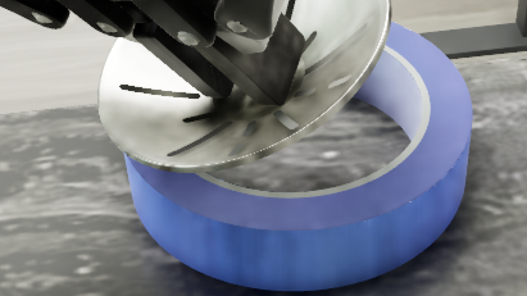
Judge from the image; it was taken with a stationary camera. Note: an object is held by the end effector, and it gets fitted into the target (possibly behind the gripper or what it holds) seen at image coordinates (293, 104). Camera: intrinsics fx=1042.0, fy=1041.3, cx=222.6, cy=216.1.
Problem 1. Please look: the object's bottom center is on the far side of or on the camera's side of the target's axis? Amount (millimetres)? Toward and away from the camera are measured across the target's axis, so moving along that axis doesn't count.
Camera's side, 11.9 mm
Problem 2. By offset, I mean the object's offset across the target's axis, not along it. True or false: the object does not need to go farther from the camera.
False
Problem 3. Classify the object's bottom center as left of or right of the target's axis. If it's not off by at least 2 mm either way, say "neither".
Left
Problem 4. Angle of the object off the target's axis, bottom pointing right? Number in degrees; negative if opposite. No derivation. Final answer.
19
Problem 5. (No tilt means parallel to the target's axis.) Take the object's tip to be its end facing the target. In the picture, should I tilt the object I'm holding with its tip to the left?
Yes
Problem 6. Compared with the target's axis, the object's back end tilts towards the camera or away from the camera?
Towards
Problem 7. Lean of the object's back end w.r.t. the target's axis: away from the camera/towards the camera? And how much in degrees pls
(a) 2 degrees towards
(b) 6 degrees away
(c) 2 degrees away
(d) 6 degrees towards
d
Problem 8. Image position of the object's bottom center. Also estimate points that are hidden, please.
[260, 85]
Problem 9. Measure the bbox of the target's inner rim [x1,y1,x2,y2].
[166, 29, 422, 192]
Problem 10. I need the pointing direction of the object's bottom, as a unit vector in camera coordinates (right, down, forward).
[0.40, 0.57, 0.72]
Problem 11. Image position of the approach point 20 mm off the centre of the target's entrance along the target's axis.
[291, 49]
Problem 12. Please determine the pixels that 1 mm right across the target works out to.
3.3
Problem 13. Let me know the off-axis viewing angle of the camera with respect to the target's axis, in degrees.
51 degrees
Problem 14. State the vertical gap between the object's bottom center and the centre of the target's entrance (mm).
16.9 mm
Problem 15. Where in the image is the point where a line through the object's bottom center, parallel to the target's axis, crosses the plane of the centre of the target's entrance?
[263, 131]
